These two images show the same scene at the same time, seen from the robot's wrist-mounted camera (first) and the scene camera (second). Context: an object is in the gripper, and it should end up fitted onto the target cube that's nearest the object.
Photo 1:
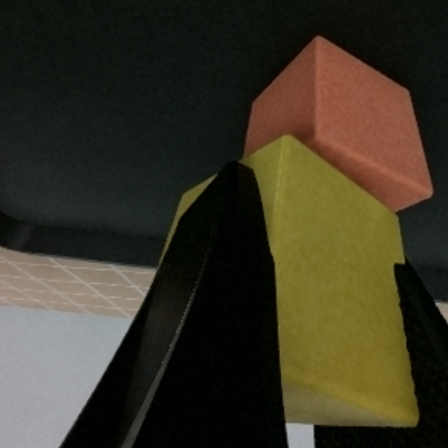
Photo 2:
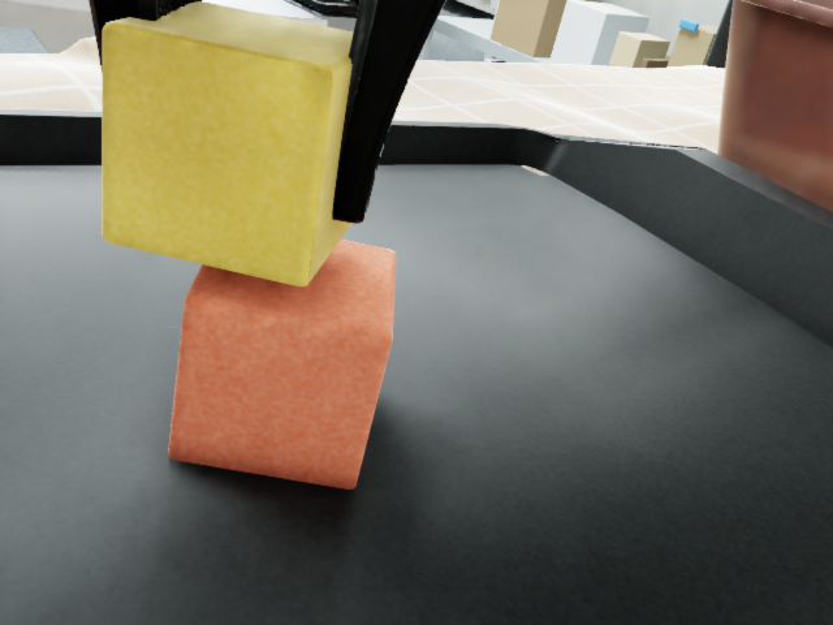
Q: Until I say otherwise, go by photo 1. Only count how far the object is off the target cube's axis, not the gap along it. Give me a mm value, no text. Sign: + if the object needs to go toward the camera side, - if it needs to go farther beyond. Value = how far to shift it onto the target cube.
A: -6.6
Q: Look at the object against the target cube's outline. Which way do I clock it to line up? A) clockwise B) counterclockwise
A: B
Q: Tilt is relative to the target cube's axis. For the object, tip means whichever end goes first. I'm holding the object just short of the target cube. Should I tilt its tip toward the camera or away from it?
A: Toward the camera.
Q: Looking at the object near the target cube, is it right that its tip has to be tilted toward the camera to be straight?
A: Yes
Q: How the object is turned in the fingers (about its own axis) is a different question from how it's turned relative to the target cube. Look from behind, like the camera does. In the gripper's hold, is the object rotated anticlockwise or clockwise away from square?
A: It's rotated clockwise by 9 degrees.
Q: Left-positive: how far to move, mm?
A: -9.7 mm
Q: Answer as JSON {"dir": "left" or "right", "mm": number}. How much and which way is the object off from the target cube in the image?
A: {"dir": "left", "mm": 9.7}
